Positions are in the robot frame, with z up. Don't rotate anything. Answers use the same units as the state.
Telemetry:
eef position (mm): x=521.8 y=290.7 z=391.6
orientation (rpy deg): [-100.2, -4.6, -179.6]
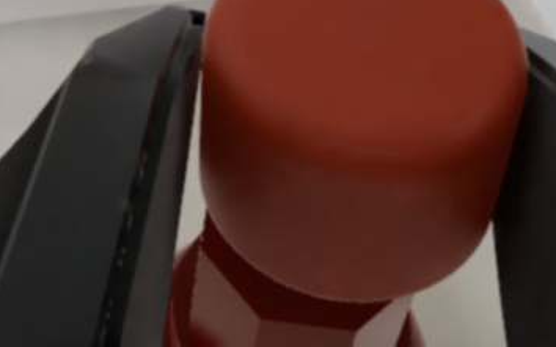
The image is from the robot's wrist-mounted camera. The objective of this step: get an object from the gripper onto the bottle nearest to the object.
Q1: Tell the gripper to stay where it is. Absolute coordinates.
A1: x=521.8 y=290.7 z=391.6
